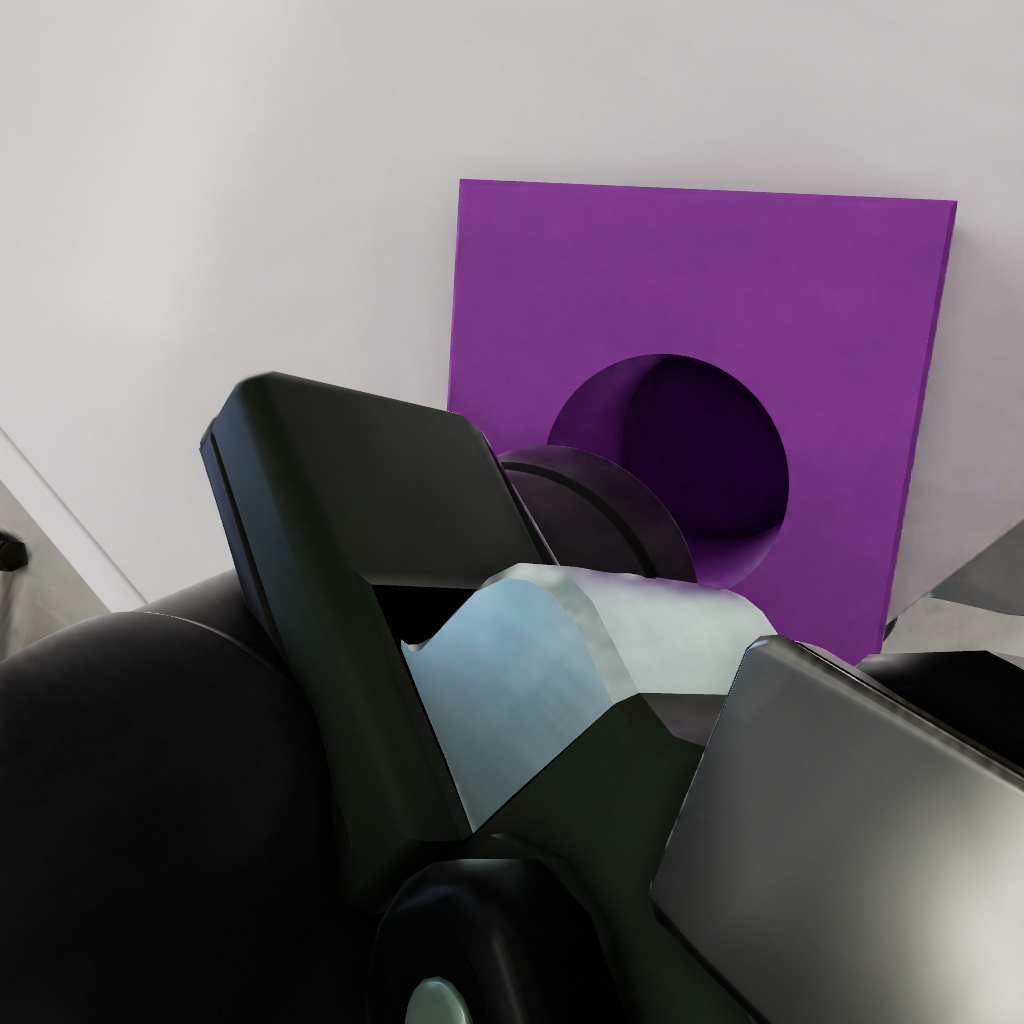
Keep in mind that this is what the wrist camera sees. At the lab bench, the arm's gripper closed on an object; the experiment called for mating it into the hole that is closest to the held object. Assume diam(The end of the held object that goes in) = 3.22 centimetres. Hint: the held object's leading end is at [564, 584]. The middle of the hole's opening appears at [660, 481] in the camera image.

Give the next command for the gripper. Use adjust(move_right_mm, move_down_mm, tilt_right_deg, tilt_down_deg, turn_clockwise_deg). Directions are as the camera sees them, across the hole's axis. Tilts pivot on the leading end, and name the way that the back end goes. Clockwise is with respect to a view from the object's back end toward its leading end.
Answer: adjust(4.0, -7.4, 4, -2, 0)
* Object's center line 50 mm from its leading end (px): [270, 802]
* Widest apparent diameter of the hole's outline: 253 px
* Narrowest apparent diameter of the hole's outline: 241 px
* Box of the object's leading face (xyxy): [441, 444, 702, 717]
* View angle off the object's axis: 30°
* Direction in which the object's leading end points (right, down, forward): [0.44, -0.23, 0.87]
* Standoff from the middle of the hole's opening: 25 mm
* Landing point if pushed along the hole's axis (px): [629, 534]
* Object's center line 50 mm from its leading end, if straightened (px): [306, 784]
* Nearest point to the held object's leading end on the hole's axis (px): [600, 522]
